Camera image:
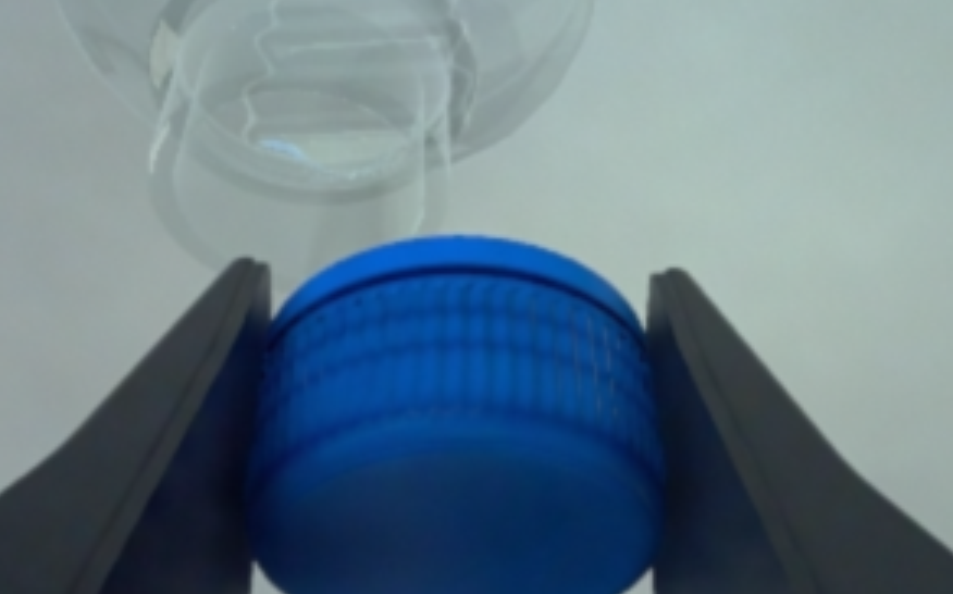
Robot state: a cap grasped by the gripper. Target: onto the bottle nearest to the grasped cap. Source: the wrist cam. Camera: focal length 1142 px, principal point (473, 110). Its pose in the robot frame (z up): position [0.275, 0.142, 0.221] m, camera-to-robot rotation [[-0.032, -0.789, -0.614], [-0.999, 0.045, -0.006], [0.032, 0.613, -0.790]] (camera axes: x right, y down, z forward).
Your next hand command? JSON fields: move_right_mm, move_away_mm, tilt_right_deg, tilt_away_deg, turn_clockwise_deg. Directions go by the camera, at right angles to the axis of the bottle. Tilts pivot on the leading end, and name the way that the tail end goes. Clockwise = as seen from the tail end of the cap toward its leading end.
{"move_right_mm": -14.1, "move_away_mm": -6.3, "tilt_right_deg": 0, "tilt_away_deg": -3, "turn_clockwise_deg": 0}
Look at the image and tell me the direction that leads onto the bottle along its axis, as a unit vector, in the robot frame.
[0.00, 0.00, -1.00]
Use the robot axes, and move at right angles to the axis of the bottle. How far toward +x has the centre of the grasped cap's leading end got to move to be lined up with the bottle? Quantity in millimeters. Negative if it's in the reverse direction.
+7.9
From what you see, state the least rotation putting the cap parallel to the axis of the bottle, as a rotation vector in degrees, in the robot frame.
[1, 3, 0]
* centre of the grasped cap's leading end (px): (455, 366)
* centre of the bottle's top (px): (299, 192)
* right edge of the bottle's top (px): (450, 199)
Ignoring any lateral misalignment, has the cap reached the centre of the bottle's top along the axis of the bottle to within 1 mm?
no
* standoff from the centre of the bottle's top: 13.6 mm
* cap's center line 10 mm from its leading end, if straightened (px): (458, 469)
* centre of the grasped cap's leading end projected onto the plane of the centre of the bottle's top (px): (452, 250)
